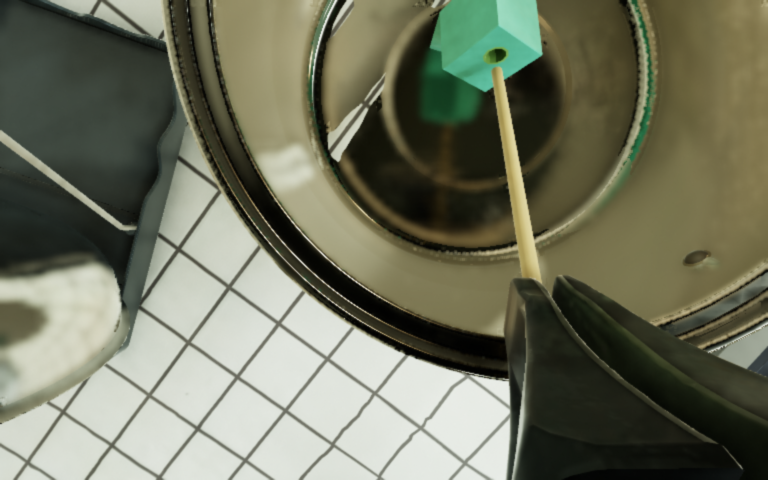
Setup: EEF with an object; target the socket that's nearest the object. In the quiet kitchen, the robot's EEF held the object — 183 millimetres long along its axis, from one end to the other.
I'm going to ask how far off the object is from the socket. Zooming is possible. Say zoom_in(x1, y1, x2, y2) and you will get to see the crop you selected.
zoom_in(450, 20, 570, 140)
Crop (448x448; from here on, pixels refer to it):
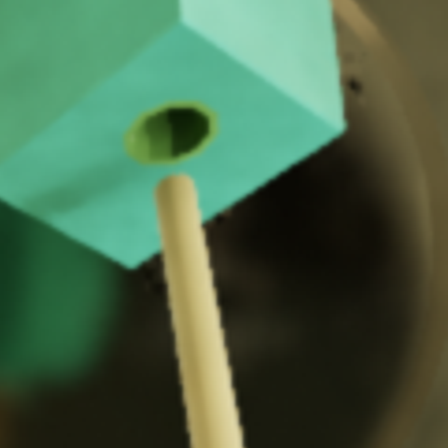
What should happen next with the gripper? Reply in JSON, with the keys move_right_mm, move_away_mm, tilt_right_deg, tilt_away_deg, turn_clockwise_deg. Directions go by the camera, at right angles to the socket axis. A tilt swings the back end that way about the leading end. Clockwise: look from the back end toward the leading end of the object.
{"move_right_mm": 0.2, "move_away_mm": 0.2, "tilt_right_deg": -3, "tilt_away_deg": 10, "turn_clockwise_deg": 0}
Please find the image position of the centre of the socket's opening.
[170, 134]
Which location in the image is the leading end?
[173, 189]
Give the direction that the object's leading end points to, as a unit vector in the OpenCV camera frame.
[0.00, -0.90, 0.43]
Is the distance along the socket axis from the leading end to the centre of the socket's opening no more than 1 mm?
No
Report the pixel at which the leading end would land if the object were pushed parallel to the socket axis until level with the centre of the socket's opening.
[169, 133]
